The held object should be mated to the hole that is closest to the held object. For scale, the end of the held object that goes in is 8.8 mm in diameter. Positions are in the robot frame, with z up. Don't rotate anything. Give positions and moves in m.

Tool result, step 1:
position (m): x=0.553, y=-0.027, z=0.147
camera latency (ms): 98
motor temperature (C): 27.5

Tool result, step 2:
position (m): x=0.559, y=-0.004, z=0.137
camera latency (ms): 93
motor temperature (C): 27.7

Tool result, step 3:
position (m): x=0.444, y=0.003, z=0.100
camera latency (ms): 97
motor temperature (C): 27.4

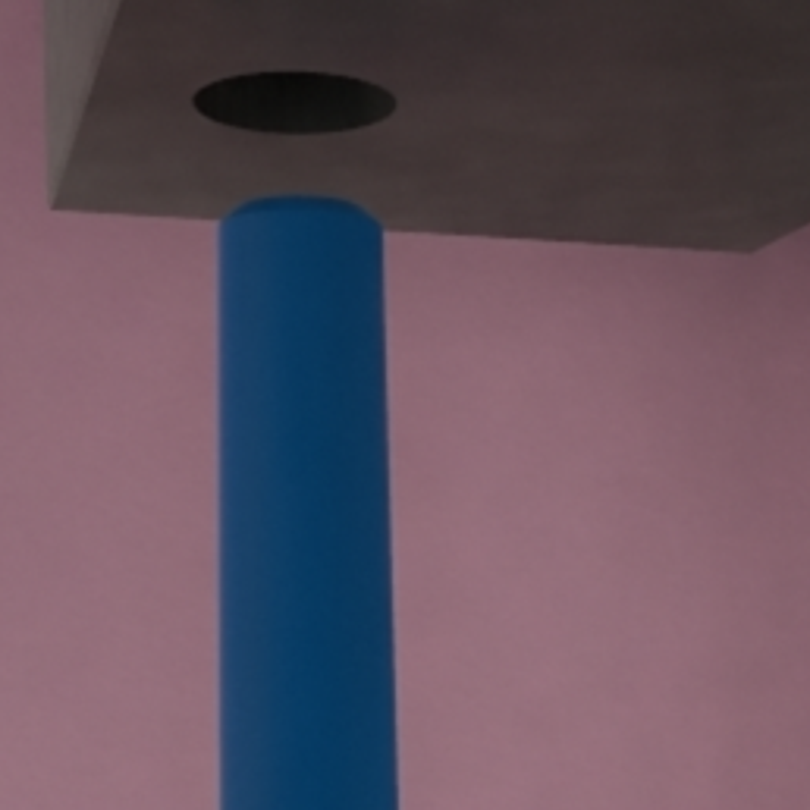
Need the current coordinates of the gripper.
x=0.444, y=0.003, z=0.100
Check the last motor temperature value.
27.4 C
